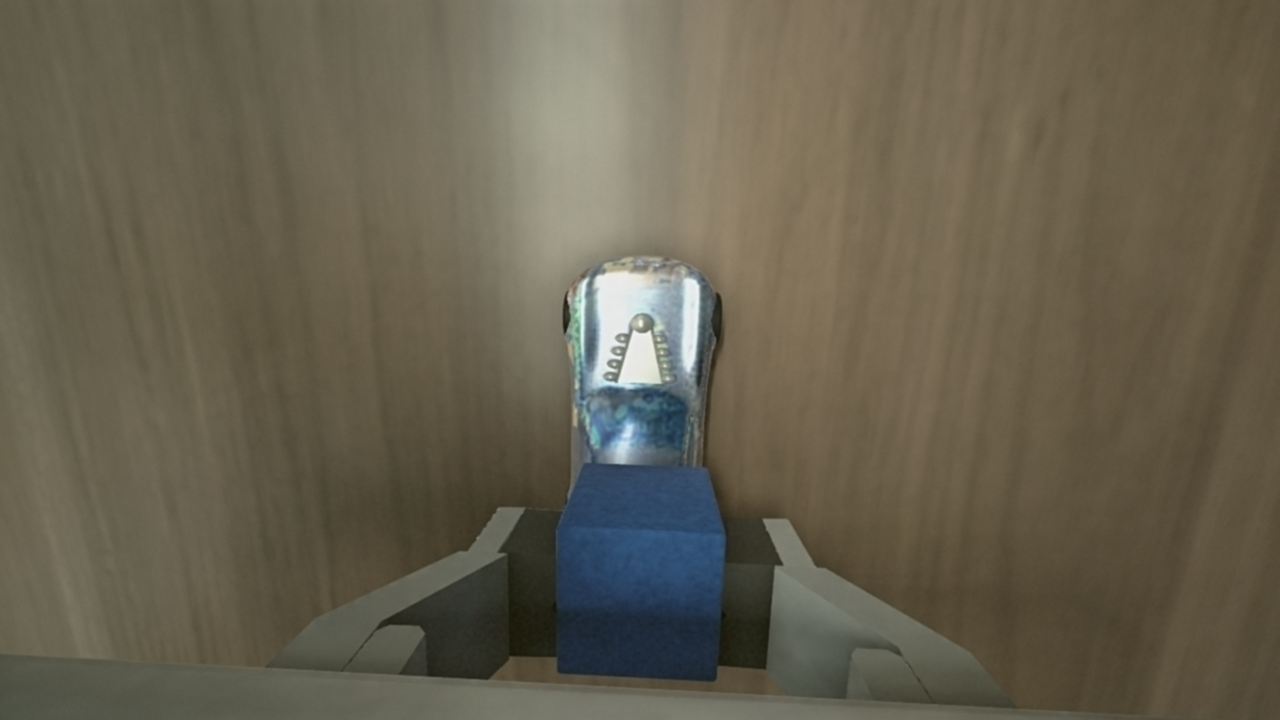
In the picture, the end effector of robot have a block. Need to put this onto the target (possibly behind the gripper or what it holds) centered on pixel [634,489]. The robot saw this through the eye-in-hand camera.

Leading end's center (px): (642, 522)
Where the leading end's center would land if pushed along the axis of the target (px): (643, 517)
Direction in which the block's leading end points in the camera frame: [0.03, -0.17, 0.98]
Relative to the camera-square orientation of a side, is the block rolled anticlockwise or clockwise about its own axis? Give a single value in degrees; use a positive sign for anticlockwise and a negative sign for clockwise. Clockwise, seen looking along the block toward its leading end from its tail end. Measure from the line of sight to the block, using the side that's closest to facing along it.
+1
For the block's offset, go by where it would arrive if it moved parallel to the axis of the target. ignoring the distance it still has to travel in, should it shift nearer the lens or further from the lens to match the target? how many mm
nearer the lens, 6.0 mm
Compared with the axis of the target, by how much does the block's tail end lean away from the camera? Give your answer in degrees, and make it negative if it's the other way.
-2
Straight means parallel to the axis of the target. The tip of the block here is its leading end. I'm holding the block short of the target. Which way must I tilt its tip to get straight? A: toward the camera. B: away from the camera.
A
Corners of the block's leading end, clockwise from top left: (582, 461), (707, 466), (701, 580), (581, 574)
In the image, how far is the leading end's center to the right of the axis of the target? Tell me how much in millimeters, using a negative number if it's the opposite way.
+2.3
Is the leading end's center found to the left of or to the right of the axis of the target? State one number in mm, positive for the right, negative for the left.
+2.3
